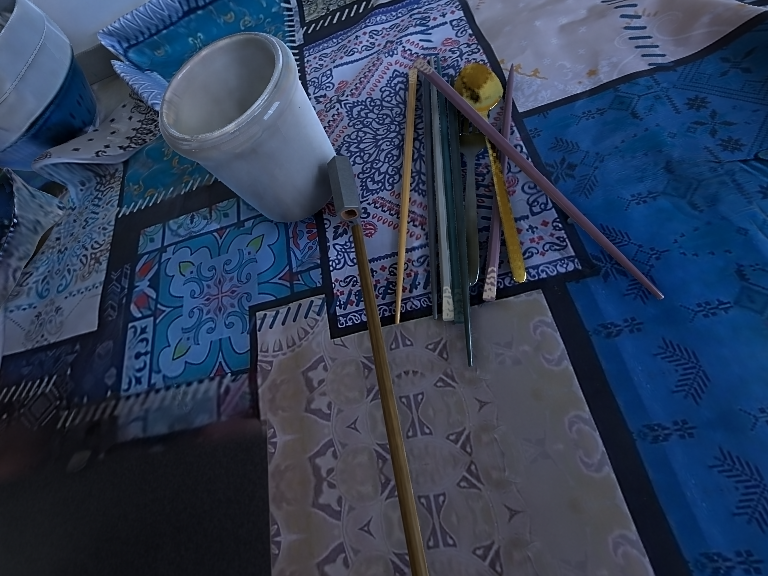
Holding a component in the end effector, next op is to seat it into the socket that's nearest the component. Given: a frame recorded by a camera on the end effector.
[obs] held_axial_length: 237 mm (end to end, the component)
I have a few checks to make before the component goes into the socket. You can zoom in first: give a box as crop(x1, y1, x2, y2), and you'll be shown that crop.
crop(310, 180, 410, 280)
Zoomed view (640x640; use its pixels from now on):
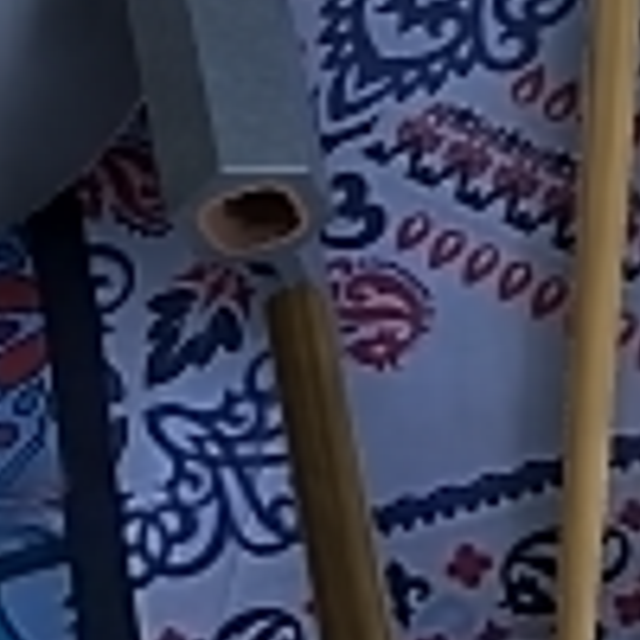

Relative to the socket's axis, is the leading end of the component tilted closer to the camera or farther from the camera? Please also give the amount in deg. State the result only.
11 deg farther

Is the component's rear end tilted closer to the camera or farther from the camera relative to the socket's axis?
Closer

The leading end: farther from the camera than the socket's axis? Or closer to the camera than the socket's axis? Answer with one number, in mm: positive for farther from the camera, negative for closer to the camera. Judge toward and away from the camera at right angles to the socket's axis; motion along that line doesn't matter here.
3

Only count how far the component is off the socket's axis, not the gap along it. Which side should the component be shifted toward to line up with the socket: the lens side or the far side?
the lens side

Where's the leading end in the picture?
(296, 304)

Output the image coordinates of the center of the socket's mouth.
(253, 219)

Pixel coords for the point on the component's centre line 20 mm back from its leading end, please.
(322, 445)

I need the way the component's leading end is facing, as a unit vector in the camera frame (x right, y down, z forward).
[-0.18, -0.84, 0.52]

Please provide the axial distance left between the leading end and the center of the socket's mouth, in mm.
9

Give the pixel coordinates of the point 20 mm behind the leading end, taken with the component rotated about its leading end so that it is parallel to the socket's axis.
(330, 464)
